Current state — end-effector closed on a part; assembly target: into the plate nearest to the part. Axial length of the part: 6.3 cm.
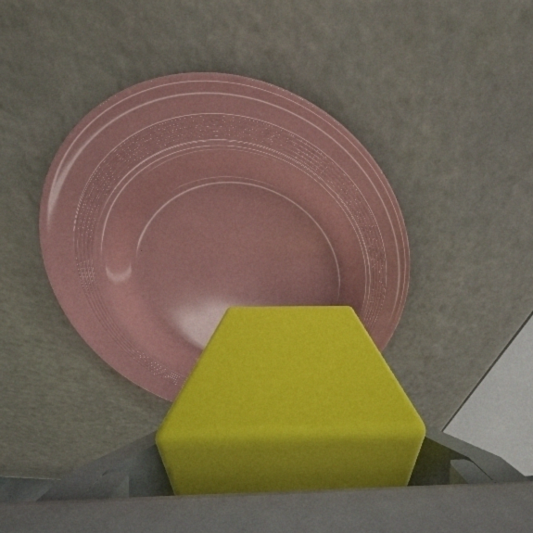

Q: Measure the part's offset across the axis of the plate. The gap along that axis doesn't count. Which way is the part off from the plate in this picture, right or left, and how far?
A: Right, 34.5 mm
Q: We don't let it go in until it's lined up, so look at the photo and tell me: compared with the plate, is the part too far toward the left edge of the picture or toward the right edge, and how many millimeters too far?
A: Toward the right edge, 34.5 mm
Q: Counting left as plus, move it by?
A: 34.5 mm
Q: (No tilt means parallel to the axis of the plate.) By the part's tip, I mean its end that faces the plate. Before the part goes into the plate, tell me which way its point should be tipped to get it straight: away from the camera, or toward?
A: Toward
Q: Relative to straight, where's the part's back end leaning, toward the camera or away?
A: It's leaning toward the camera.
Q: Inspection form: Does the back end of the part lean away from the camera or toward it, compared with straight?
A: The back end leans 3.3° toward the camera.
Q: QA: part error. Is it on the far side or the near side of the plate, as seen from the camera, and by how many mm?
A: Far side, 11.8 mm
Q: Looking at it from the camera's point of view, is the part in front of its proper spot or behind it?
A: behind
